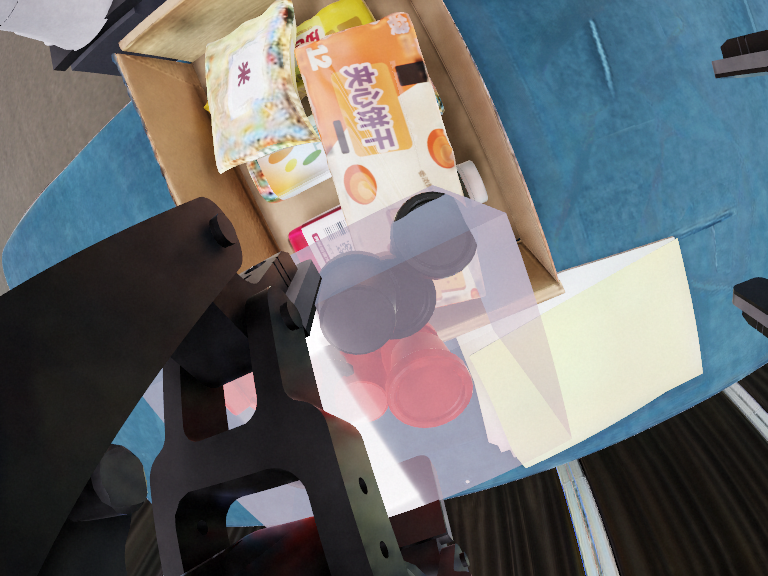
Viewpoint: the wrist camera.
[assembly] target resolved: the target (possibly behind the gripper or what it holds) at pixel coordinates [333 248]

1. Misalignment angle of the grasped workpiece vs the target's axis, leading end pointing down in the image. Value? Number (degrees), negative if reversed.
+1
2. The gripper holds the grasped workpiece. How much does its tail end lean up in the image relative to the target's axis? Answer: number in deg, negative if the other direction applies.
+1
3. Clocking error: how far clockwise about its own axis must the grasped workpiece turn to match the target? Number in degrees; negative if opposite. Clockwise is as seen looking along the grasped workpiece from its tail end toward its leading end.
+1
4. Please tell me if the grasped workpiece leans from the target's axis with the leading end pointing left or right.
left
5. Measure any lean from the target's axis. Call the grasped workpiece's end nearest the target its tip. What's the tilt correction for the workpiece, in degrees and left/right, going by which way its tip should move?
10° right
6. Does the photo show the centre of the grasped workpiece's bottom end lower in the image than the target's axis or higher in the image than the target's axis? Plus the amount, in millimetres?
higher, 12 mm
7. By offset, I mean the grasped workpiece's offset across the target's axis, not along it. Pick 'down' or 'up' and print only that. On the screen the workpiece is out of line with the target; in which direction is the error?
up
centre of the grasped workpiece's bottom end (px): (362, 312)
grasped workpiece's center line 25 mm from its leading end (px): (363, 336)
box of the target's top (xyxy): [290, 207, 370, 284]
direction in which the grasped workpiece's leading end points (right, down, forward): [-0.07, -0.33, 0.94]
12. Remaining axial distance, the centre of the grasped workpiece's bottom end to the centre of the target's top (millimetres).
Hard to tell at this size: about 151 to 186 mm. A closer look would settle it.
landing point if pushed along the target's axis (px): (392, 236)
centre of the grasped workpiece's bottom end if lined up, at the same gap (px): (260, 327)
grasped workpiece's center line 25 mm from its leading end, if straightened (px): (352, 336)
